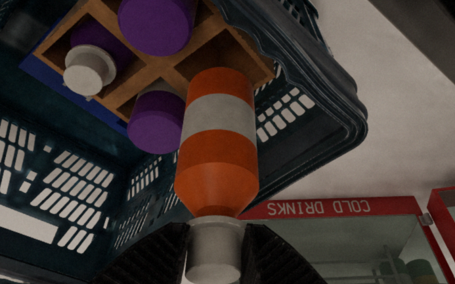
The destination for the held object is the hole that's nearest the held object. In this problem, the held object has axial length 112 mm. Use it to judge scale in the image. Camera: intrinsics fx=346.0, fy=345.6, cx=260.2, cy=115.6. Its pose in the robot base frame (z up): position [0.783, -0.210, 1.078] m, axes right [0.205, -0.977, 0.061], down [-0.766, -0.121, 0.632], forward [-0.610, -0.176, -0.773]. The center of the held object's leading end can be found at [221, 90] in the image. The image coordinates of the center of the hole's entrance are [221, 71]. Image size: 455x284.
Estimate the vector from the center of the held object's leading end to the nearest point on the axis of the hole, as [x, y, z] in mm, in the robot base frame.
[-3.4, 0.0, 0.0]
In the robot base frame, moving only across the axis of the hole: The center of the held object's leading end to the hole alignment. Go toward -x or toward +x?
-x
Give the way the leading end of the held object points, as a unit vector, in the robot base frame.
[0.09, 0.01, -1.00]
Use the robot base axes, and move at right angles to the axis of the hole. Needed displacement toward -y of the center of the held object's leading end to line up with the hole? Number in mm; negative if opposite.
0
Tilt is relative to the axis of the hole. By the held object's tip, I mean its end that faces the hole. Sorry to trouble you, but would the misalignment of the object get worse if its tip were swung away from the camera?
No
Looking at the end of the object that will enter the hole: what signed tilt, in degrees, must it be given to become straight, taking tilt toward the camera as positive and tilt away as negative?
-5°
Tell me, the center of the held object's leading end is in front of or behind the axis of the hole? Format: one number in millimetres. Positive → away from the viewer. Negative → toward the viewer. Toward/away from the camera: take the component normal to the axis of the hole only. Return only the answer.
-3
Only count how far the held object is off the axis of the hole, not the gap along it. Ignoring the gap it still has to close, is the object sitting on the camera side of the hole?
Yes
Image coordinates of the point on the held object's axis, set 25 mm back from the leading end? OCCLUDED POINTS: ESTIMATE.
[220, 118]
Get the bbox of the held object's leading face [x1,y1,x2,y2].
[190, 65, 251, 112]
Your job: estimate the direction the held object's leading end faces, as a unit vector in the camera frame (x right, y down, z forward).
[-0.05, -0.70, 0.71]
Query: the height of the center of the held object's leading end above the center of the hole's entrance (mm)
27
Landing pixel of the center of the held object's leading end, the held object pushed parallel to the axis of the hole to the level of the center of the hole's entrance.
[222, 67]
